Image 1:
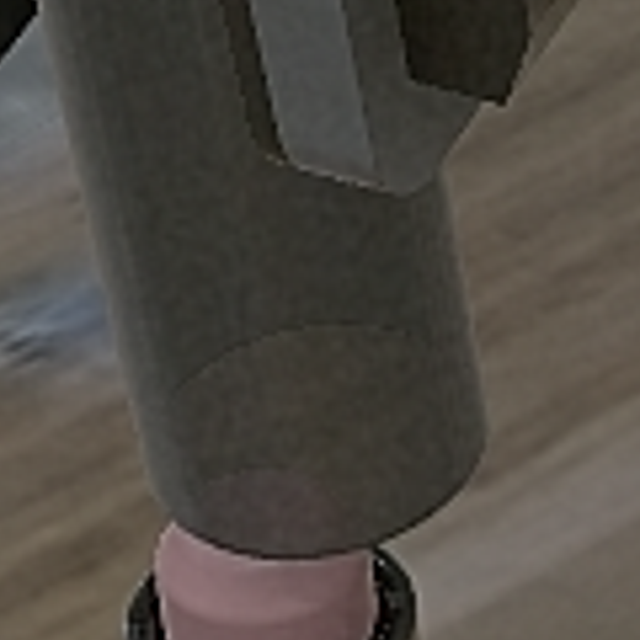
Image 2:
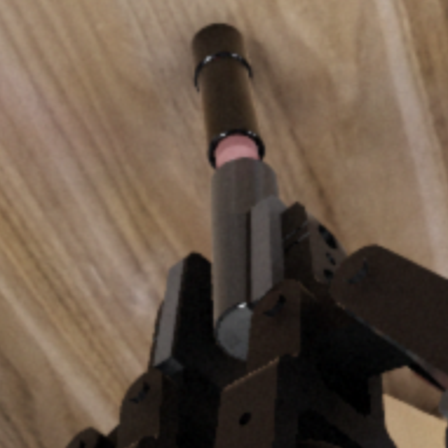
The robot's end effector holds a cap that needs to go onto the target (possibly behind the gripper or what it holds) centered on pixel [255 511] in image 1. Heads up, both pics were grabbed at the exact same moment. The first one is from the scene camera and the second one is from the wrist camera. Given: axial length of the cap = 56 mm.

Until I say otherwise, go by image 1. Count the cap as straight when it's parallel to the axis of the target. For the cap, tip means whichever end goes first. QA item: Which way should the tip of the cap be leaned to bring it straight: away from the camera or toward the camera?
The tip should be leaned 5° toward the camera.
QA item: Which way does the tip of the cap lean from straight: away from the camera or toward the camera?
The tip leans 5° away from the camera.
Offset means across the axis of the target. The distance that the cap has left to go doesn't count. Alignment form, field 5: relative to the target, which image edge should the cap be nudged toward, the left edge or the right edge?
Left edge
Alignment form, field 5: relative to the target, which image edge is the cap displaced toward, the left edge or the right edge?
Right edge
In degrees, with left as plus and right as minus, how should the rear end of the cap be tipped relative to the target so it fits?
-3°
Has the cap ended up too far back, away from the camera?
Yes
